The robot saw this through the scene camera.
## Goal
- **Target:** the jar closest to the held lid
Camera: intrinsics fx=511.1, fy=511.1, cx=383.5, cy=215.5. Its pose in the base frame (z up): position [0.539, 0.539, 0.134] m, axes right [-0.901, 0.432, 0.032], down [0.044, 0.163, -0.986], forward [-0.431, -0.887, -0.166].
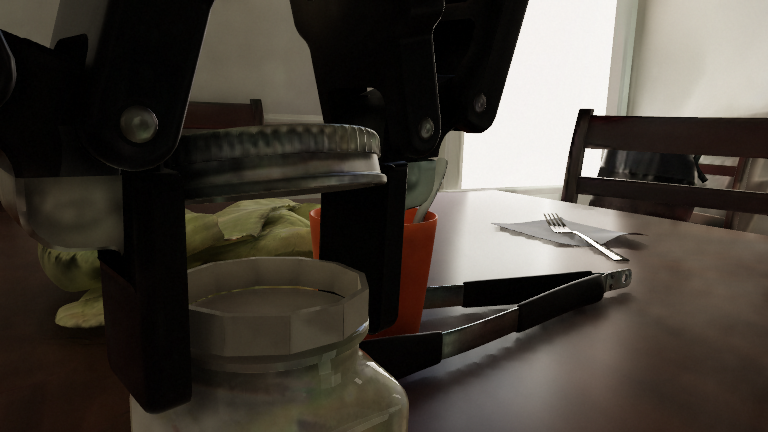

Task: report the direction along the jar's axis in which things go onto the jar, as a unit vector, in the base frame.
[0.00, 0.00, -1.00]

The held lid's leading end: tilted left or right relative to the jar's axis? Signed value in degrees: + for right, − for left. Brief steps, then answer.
Leading end at [269, 196]
10 mm back along its center line: [263, 143]
If it were straight, that would be at [268, 142]
The difference has a component of 5.1 px left
At about 5.53 px/mm, that's 5.1 / 5.53 = 0.9 mm
Its top leans asin(0.9 / 10) = 5° that way, so its leading end points right
Final answer: 5

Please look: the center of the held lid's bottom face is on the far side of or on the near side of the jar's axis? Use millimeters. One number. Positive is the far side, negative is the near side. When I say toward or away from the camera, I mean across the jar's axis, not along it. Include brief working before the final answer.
Leading end at [269, 196], jar at [269, 280]
Gap along the axis ≈ 16.2 mm
Pushed straight on, it lands at [269, 280]
Its miss has a component of 0.7 px to the far side
Scale that way ≈ 1.51 px/mm
Offset = 0.7 / 1.51 = 0.5 mm
Final answer: 0.5

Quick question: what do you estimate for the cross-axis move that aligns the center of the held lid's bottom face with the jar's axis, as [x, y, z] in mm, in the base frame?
[0.1, 0.4, 0.0]

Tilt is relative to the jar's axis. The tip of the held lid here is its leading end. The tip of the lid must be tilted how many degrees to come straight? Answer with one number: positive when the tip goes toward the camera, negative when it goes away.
-9°

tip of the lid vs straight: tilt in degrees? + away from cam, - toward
-9°

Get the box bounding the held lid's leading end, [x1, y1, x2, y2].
[138, 185, 387, 207]

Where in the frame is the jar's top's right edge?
[367, 277]

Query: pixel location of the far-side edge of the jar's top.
[269, 256]

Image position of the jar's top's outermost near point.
[269, 316]

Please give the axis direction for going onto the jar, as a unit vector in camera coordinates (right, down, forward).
[-0.03, 0.99, 0.17]

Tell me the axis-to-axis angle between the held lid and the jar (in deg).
10°
